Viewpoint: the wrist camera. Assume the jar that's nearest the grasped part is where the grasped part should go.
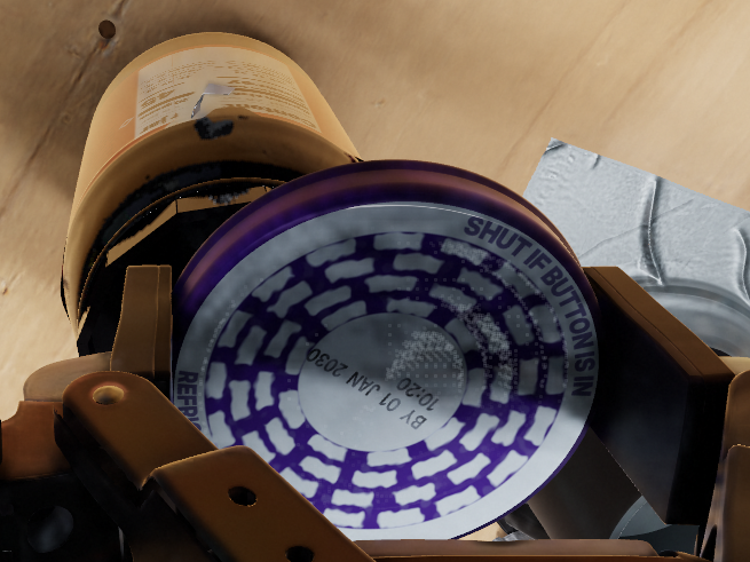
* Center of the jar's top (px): [244, 357]
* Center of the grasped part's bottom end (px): [373, 356]
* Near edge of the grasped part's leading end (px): [324, 166]
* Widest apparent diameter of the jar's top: 331 px
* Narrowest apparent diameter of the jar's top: 294 px
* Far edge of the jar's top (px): [287, 493]
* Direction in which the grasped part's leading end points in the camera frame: [-0.01, -0.43, 0.90]
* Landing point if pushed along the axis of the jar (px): [346, 293]
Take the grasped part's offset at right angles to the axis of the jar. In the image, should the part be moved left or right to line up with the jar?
Left
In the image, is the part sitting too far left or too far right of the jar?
Right
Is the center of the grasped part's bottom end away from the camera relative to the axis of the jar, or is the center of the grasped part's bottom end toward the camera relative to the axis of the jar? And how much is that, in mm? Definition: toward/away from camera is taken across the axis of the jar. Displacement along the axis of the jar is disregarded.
6.8 mm toward
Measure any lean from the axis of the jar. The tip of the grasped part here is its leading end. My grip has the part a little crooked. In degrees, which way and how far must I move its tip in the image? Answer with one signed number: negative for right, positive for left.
2°
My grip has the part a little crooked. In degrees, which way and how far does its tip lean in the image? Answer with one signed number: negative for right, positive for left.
-2°
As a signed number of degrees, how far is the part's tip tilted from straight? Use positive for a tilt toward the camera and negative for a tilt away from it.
+5°
